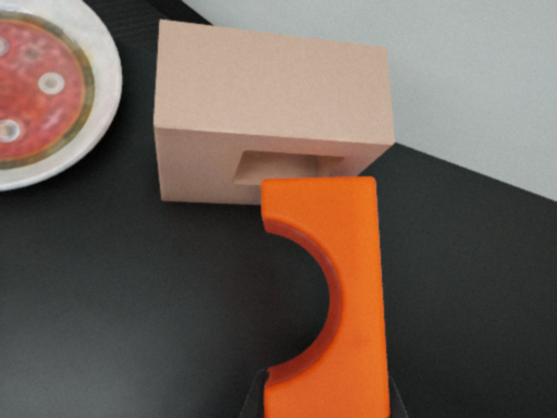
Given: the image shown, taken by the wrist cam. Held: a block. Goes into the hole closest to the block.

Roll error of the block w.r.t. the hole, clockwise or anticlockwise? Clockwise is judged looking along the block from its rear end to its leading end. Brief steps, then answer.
Across its leading end, its midline runs from (262, 190) to (365, 188)
Matched to the hole, that would run from (263, 187) to (362, 190)
So it's rolled about 12° anticlockwise
Final answer: Anticlockwise
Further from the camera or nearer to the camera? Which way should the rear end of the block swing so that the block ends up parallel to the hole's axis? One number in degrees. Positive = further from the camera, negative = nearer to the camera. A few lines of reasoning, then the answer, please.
If it were straight, the block would be seen about 73° from end-on
It's seen about 77° from end-on
Its rear end leans 77 - 73 = 4° further from the camera, so its leading end points nearer to the camera
Final answer: -4
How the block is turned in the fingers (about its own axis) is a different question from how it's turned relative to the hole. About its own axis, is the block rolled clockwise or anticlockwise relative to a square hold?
Clockwise
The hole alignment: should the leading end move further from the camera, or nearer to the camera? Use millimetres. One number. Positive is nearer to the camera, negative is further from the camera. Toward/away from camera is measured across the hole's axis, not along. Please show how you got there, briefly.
Leading end at (314, 189), hole at (284, 171)
Gap along the axis ≈ 10.3 mm
Pushed straight in, it lands at (312, 155)
Its miss has a component of 15.4 px nearer to the camera
Scale that way ≈ 1.17 px/mm
Offset = 15.4 / 1.17 = 13.2 mm
Final answer: -13.2
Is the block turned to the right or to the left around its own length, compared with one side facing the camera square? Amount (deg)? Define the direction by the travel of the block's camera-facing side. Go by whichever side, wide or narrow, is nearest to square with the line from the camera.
5° right
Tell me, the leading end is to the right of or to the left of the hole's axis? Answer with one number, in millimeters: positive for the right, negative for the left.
8.8
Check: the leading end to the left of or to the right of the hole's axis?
Right
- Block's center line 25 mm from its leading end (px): (317, 278)
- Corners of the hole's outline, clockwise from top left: (243, 150), (346, 156), (315, 188), (231, 183)
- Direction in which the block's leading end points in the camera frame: [-0.02, -0.98, 0.18]
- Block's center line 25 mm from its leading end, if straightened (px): (317, 278)
